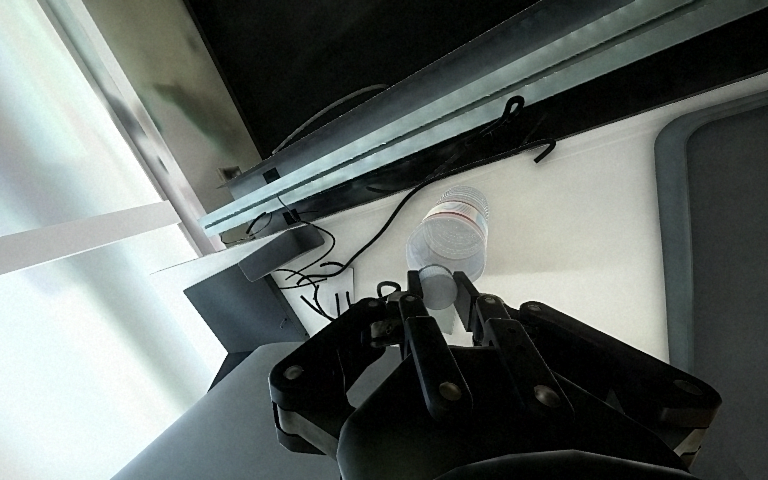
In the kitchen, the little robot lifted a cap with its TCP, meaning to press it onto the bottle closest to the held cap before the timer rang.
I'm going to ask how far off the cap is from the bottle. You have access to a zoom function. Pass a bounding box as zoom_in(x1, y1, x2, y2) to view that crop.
zoom_in(380, 230, 480, 330)
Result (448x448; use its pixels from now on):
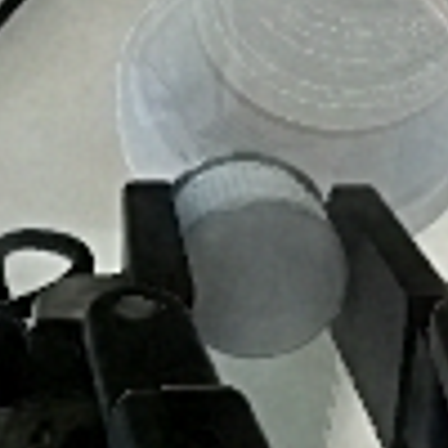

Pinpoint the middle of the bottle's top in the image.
(250, 205)

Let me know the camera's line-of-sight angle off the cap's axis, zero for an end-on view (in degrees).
26°

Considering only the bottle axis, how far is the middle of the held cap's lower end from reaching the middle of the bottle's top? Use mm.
8.4 mm

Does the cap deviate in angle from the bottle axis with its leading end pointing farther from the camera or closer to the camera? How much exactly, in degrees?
Farther, 15°

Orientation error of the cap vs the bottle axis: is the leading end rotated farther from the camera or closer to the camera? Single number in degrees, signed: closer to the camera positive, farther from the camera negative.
-15

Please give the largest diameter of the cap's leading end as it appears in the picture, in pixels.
179 px

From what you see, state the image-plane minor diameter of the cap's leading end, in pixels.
162 px

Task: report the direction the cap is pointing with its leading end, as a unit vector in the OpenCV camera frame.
[0.04, -0.25, 0.97]

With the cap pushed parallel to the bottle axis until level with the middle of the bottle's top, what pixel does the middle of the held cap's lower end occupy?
(251, 205)

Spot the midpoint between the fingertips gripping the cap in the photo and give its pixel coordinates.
(242, 239)

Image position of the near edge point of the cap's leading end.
(265, 152)

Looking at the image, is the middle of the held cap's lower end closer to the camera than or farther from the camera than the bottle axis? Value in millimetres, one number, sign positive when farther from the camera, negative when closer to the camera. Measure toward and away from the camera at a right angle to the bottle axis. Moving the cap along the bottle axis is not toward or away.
-0.1

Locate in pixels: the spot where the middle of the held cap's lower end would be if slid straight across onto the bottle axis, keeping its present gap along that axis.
(239, 233)

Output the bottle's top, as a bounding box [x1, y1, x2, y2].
[179, 140, 325, 267]

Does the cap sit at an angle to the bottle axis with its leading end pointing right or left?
Left

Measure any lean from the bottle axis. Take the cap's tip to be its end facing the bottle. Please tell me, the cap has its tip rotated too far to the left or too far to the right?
Too far to the left.

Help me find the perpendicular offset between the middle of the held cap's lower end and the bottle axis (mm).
0.2 mm
